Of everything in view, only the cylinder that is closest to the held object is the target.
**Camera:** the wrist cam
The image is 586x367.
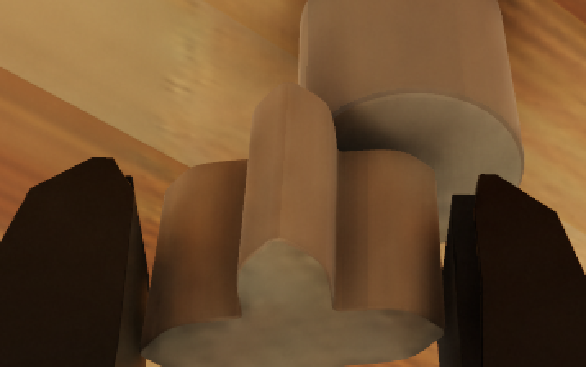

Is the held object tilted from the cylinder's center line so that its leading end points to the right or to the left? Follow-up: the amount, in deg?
Right, 1°
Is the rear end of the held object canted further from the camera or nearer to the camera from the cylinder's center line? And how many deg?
Nearer, 1°
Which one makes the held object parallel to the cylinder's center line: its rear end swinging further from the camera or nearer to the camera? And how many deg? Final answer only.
Further, 1°
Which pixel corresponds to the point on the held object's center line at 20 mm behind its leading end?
(293, 311)
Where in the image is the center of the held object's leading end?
(300, 182)
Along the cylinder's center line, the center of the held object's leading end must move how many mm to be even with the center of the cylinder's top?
2.2 mm
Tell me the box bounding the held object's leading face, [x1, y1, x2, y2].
[159, 74, 441, 274]
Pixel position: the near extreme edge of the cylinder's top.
(412, 89)
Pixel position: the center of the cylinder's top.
(411, 176)
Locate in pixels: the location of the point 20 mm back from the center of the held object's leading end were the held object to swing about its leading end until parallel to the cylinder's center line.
(297, 312)
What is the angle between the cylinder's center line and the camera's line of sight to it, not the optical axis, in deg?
46°
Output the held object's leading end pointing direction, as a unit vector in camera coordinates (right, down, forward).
[-0.04, -0.67, 0.75]
